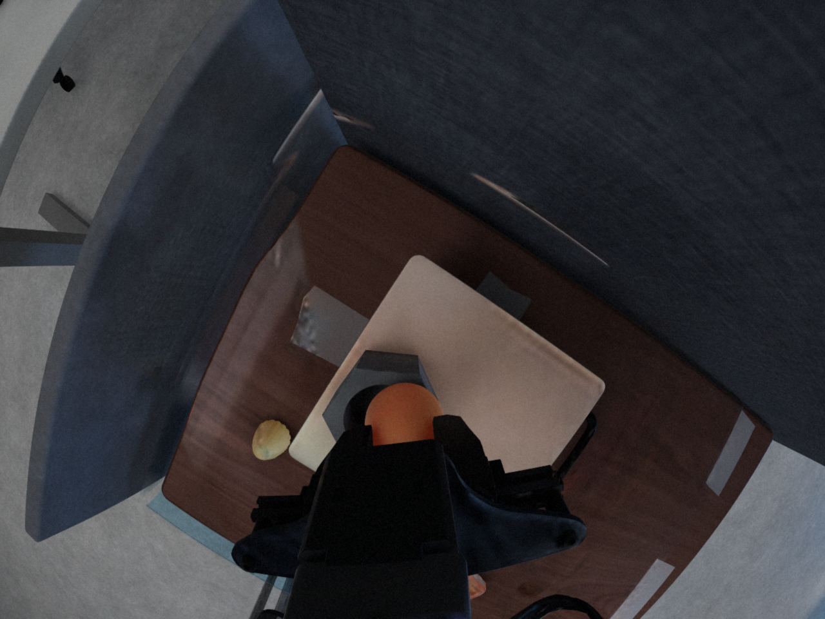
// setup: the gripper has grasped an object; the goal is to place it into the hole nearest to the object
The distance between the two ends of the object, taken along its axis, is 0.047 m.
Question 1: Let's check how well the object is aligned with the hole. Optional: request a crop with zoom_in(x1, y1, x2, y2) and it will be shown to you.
zoom_in(310, 290, 540, 520)
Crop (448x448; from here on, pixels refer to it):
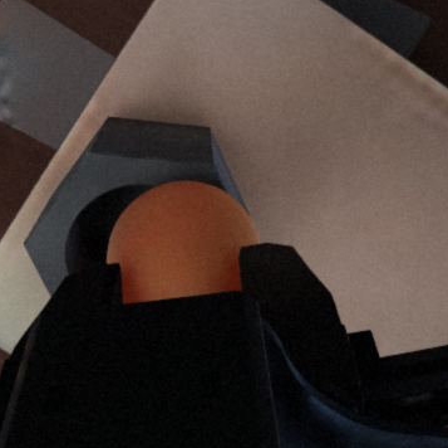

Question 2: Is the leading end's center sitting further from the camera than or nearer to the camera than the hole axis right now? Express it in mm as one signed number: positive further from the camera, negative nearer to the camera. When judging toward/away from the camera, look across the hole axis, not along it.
-3
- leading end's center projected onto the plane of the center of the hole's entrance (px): (186, 251)
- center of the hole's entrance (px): (142, 258)
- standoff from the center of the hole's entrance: 2 mm
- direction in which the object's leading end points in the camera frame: [-0.01, -0.09, 1.00]
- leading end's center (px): (186, 253)
